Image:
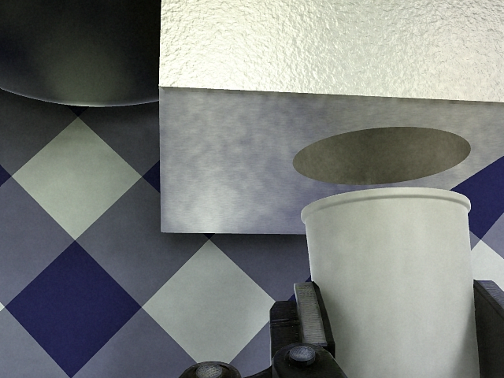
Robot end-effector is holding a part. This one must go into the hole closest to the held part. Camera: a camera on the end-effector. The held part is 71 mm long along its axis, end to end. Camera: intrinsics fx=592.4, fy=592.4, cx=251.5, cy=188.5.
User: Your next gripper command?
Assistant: Shift the part 4.6 mm to the near side. Then push it straight in.
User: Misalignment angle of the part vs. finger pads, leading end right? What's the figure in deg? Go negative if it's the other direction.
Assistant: -0.6
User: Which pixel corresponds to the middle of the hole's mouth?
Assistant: [379, 159]
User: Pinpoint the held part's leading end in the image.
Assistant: [383, 209]
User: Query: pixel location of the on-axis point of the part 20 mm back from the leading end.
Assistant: [389, 280]
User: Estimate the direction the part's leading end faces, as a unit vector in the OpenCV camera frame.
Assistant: [-0.02, -0.96, 0.28]
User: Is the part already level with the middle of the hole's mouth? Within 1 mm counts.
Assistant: no
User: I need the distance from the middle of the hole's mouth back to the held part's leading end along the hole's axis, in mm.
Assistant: 13.1
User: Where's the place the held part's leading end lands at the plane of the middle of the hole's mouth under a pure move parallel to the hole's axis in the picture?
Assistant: [379, 164]
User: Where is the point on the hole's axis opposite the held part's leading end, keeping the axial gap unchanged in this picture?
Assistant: [383, 204]
